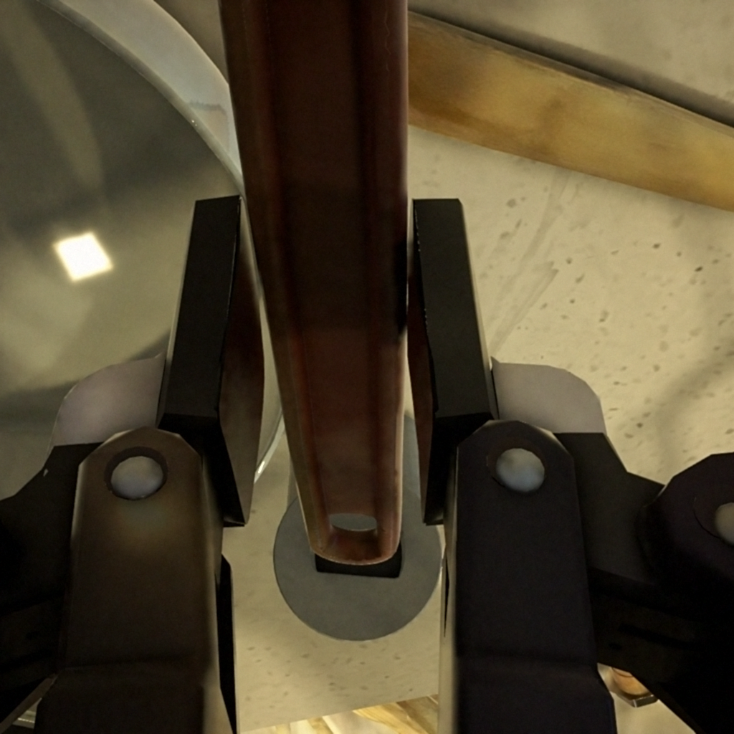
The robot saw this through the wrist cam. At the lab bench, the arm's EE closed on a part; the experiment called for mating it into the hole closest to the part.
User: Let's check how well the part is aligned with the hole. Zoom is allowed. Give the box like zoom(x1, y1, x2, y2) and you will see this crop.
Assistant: zoom(250, 420, 500, 670)
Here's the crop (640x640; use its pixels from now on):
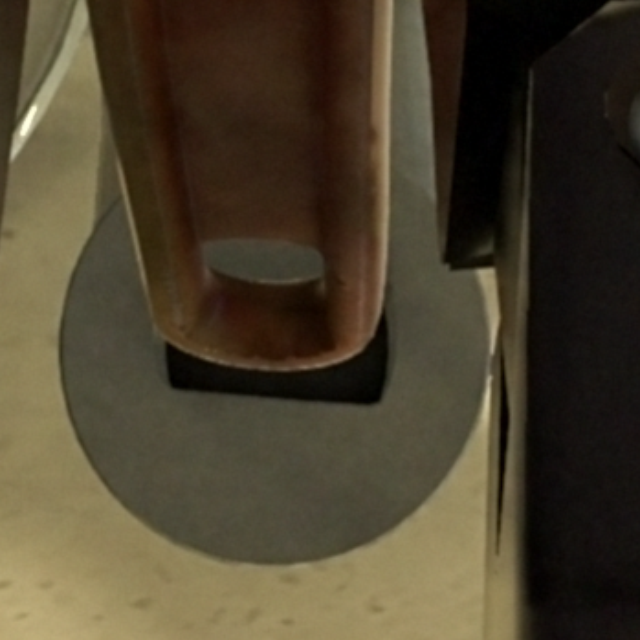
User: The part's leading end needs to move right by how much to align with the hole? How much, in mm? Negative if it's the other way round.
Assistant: 0.2
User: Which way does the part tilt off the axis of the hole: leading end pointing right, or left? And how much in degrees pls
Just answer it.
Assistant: right, 1°
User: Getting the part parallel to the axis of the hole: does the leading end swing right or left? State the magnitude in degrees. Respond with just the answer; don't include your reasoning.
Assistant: left, 1°
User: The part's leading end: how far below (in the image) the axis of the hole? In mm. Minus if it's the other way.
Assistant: 2.3
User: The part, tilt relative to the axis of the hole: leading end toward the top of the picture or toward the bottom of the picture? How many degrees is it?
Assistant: down, 17°
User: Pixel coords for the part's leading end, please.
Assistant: (269, 337)
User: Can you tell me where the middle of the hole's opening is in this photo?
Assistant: (275, 342)
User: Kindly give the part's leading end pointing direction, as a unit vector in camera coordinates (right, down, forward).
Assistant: [0.01, 0.55, 0.84]
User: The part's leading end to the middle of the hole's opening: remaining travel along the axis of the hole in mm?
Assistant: Unclear from nearly end-on: about 30 to 55 mm. A look from the side would settle it.
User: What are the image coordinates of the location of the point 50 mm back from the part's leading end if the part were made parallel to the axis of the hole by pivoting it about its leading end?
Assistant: (260, 277)
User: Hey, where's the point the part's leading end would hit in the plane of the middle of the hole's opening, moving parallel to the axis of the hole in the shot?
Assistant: (273, 364)
